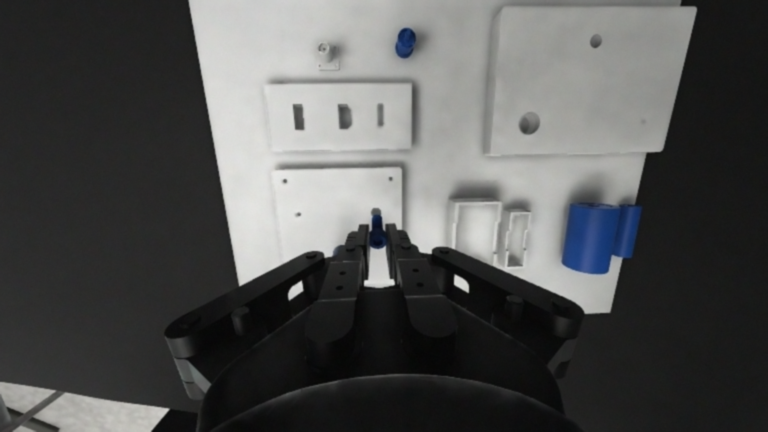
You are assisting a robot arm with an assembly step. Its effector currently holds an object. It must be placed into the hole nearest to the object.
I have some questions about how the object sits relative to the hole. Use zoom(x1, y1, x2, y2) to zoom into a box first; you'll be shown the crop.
zoom(350, 170, 450, 270)
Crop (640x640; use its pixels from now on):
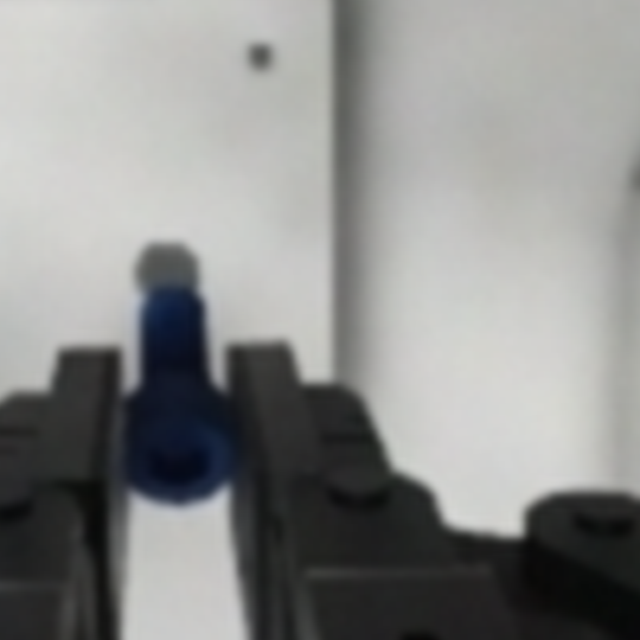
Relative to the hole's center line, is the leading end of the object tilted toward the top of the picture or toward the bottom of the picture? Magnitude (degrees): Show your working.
Leading end at (172, 309)
20 mm back along its center line: (176, 413)
If it were straight, that would be at (173, 350)
The difference has a component of 67.1 px toward the bottom of the picture
At about 8.64 px/mm, that's 67.1 / 8.64 = 7.8 mm
Its tail end leans asin(7.8 / 20) = 23° that way, so its leading end points toward the top of the picture
So: up, 23 deg
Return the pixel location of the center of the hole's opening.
(167, 273)
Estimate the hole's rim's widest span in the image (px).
66 px
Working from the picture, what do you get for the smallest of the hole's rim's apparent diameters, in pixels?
63 px
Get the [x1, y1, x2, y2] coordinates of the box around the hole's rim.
[135, 241, 200, 305]
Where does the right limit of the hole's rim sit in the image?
(200, 273)
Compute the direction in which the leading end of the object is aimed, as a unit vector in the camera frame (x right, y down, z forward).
[-0.05, -0.58, 0.81]
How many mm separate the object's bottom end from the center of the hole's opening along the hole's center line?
Hard to tell from nearly end-on: probably 11 to 32 mm. A look from the side would settle it.
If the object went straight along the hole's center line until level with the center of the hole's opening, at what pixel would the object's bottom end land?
(171, 272)
